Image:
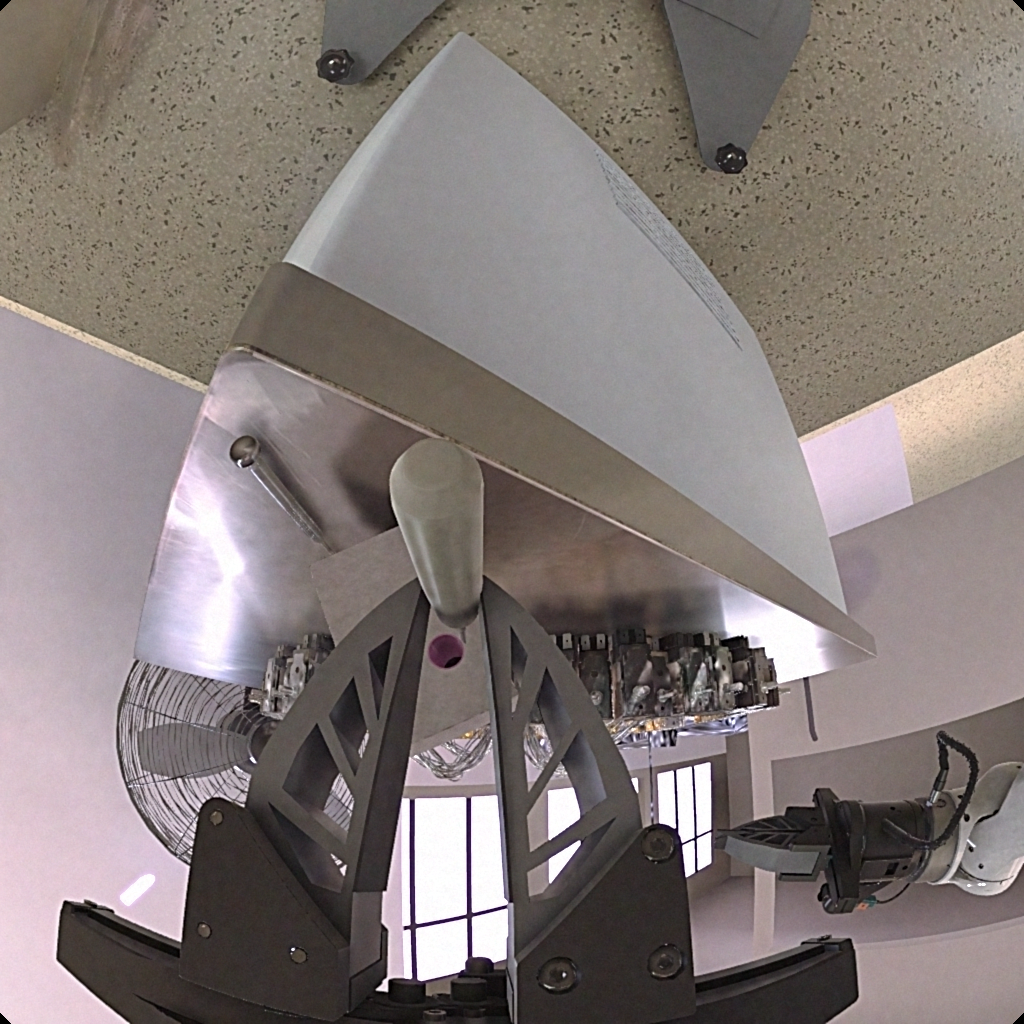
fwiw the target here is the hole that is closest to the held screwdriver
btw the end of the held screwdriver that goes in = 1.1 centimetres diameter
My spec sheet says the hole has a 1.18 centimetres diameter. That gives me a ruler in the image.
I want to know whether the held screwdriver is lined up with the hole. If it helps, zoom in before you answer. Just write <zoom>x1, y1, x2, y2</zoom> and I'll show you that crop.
<zoom>420, 570, 550, 700</zoom>
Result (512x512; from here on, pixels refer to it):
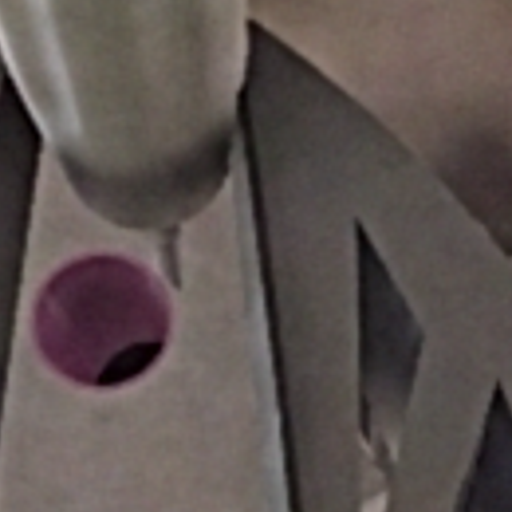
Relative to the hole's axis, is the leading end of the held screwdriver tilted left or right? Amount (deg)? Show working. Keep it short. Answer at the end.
Leading end at (172,283)
50 mm back along its center line: (134,75)
If it were straight, that would be at (88,86)
The difference has a component of 45.7 px right
At about 17.81 px/mm, that's 45.7 / 17.81 = 2.6 mm
Its back end leans asin(2.6 / 50) = 3° that way, so its leading end points left
Final answer: left, 3°
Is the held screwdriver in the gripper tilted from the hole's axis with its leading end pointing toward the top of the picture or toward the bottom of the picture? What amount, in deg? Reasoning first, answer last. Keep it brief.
Leading end at (172,283)
50 mm back along its center line: (134,75)
If it were straight, that would be at (88,86)
The difference has a component of 11.3 px toward the top of the picture
At about 17.02 px/mm, that's 11.3 / 17.02 = 0.7 mm
Its back end leans asin(0.7 / 50) = 1° that way, so its leading end points toward the bottom of the picture
Final answer: down, 1°
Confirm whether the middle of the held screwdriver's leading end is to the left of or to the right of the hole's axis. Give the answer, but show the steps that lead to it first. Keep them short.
Leading end at (172,283), hole at (101,320)
Gap along the axis ≈ 15.3 mm
Pushed straight in, it lands at (189,321)
Its miss has a component of 87.6 px right
Scale that way ≈ 11.39 px/mm
Offset = 87.6 / 11.39 = 7.7 mm
Final answer: right
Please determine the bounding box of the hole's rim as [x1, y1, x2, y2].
[35, 255, 168, 386]
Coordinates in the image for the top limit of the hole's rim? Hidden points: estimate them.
(104,255)
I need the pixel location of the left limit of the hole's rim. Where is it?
(35,318)
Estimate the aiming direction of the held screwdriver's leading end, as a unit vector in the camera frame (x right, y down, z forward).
[-0.05, 0.48, 0.88]
